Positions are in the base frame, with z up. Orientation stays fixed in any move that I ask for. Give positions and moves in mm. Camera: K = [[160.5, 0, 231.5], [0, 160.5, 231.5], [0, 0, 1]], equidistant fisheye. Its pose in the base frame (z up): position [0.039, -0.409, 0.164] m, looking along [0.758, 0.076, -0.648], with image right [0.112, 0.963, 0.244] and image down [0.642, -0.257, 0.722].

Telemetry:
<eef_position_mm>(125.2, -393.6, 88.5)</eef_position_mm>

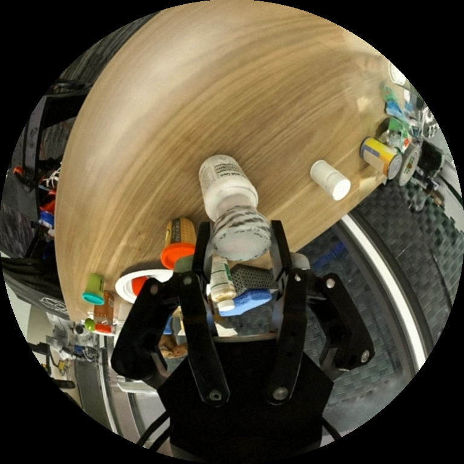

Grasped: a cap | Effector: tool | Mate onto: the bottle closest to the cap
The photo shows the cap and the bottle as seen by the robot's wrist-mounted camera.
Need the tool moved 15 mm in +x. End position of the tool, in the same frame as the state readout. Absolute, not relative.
(140.2, -393.6, 88.5)
